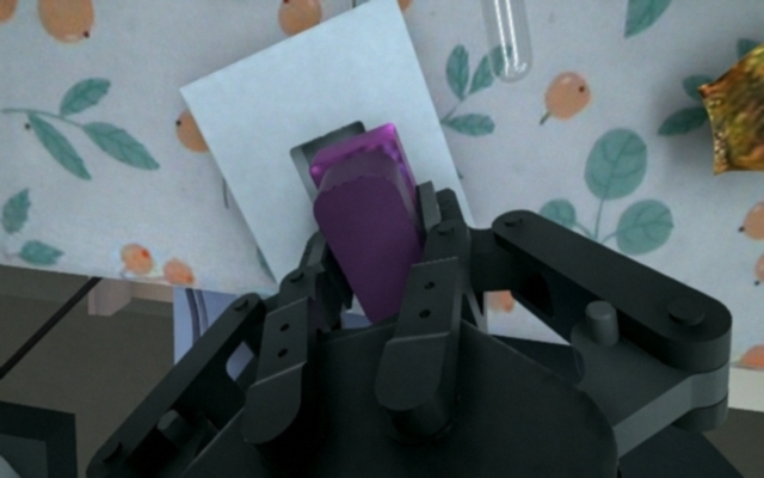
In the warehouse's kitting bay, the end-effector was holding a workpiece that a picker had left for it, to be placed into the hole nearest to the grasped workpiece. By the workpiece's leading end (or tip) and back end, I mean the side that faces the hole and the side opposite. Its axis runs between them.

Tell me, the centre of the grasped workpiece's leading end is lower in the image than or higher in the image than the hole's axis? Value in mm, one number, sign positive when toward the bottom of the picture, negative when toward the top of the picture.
-2.2

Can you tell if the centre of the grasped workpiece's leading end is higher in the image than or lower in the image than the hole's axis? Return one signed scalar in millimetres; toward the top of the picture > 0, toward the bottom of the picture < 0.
+2.2

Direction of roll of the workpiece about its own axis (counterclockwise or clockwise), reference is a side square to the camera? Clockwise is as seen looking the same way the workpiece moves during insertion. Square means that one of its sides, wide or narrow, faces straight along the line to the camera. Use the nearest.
Counterclockwise

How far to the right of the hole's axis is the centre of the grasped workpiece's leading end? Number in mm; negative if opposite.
+13.9

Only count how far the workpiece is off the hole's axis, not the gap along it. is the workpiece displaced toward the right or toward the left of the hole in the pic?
toward the right

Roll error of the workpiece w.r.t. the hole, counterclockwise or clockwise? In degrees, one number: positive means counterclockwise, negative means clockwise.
-1

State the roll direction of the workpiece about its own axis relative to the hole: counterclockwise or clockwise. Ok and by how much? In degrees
1° clockwise

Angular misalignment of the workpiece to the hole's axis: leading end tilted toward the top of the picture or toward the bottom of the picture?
Up

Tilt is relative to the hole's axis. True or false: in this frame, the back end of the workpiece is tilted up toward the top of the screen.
False

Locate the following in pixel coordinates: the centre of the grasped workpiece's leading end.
x=383, y=206

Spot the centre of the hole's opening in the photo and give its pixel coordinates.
x=353, y=204

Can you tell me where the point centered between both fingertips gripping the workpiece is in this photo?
x=385, y=226

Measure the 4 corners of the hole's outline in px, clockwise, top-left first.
x=287, y=149, x=361, y=119, x=415, y=255, x=346, y=280

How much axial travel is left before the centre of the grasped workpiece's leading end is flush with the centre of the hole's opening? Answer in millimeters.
Can't tell exactly from nearly end-on: about 6 to 26 mm. A side view would settle it.

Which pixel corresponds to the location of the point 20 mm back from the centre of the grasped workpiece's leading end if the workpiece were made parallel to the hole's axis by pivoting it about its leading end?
x=381, y=218

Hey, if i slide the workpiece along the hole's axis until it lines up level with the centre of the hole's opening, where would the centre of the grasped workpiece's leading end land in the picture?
x=384, y=199

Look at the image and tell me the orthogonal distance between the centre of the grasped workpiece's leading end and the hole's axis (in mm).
14.1
